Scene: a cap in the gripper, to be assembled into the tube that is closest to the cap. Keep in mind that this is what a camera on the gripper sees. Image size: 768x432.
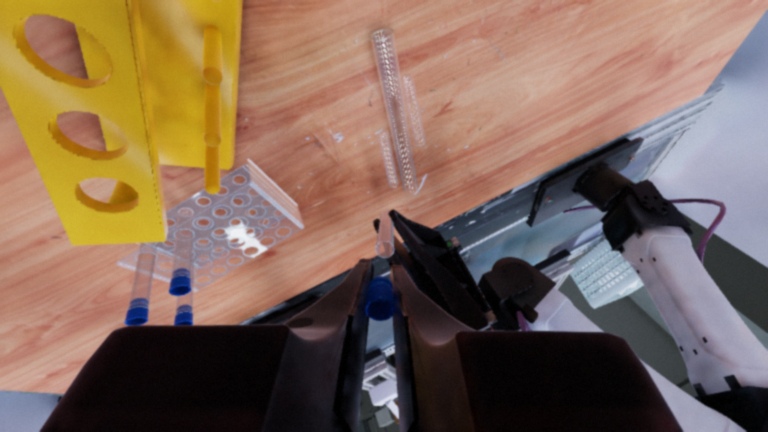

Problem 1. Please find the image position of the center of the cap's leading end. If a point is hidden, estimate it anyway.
[380, 283]
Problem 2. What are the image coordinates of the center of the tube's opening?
[384, 249]
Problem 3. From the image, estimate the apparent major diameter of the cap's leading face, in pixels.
23 px
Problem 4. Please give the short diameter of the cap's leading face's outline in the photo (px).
18 px
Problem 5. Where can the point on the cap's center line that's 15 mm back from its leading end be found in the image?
[379, 307]
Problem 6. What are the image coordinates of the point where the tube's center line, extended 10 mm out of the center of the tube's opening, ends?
[384, 256]
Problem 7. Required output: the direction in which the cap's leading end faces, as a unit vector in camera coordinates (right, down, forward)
[0.02, -0.46, 0.89]
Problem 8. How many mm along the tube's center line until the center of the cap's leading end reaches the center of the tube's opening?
46.9 mm
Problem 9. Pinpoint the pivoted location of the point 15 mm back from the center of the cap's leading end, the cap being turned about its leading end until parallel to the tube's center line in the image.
[379, 302]
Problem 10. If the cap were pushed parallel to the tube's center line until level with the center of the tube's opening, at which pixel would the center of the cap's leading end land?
[383, 244]
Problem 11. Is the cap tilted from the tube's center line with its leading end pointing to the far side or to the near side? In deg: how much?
near side, 10°
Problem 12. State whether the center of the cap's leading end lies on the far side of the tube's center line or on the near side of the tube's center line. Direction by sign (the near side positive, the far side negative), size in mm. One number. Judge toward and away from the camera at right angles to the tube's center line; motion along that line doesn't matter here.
3.2
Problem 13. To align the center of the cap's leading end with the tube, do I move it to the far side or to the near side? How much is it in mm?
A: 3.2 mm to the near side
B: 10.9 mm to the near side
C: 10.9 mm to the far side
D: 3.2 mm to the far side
D
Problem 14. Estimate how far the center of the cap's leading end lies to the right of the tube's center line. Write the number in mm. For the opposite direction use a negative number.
-0.9
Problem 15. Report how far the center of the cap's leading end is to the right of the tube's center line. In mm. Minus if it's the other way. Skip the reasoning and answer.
-0.9
